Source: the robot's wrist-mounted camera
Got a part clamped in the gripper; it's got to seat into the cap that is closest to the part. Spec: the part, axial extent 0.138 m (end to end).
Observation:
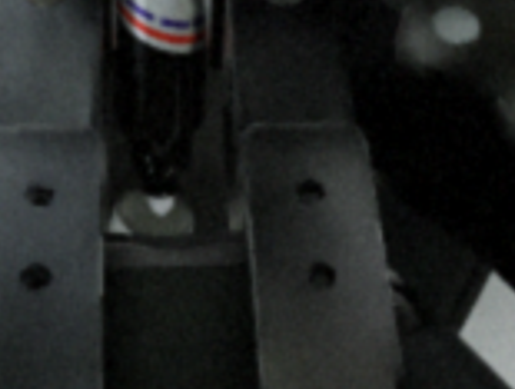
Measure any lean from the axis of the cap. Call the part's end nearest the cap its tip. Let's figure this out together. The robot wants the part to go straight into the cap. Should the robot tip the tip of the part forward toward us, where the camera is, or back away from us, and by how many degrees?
Forward toward us, 3 degrees.
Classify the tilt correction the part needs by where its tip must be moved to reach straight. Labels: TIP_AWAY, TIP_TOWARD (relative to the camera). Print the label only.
TIP_TOWARD
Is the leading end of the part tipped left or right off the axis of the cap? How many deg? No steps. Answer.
Right, 14°
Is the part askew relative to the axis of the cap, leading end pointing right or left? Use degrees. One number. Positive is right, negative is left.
14
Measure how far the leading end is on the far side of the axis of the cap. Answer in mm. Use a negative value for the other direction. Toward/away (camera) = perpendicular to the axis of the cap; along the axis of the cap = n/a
-5.0
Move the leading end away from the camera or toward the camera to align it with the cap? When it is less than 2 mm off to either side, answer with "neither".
Away
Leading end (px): [161, 213]
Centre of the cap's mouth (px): [154, 213]
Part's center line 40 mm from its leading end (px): [158, 11]
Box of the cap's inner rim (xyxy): [121, 189, 187, 237]
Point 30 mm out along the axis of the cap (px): [199, 73]
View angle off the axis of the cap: 50°
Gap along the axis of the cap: 4.7 mm
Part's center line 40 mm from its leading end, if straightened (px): [224, 16]
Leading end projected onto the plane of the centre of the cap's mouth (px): [154, 233]
